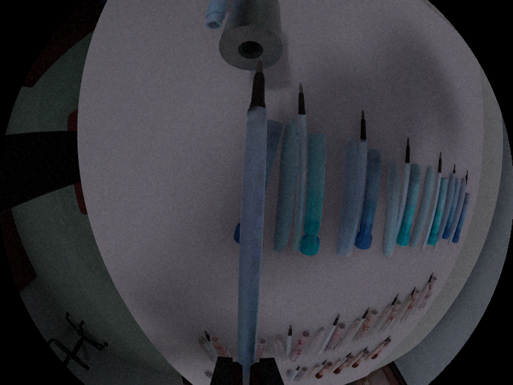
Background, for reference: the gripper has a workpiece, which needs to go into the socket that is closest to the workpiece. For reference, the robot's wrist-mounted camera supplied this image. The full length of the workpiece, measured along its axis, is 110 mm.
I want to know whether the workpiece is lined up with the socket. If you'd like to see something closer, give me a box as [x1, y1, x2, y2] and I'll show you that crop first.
[180, 0, 340, 160]
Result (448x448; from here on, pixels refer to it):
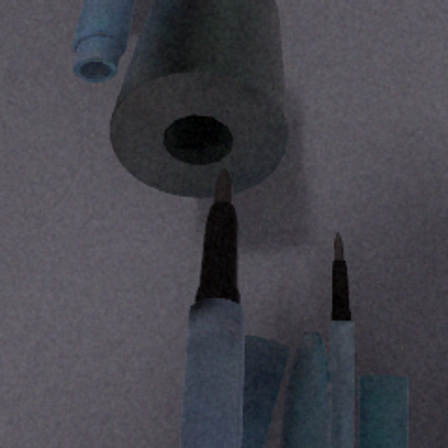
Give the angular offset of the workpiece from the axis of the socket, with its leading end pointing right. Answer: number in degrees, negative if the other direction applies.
-0.3
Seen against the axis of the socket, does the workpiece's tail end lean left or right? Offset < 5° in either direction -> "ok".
ok
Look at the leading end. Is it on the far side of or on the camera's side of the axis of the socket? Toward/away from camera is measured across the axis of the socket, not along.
camera's side
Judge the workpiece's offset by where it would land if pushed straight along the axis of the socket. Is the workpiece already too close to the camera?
Yes
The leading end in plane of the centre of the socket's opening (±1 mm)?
no
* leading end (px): x=224, y=170
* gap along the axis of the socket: 8.3 mm
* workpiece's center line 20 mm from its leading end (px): x=217, y=304
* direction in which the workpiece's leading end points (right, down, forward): [0.05, -0.99, 0.10]
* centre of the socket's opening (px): x=198, y=141
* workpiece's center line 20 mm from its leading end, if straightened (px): x=216, y=303
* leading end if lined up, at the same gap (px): x=193, y=180
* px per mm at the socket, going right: 7.8
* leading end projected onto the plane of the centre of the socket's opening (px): x=227, y=130
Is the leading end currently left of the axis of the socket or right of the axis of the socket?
right
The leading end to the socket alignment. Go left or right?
left
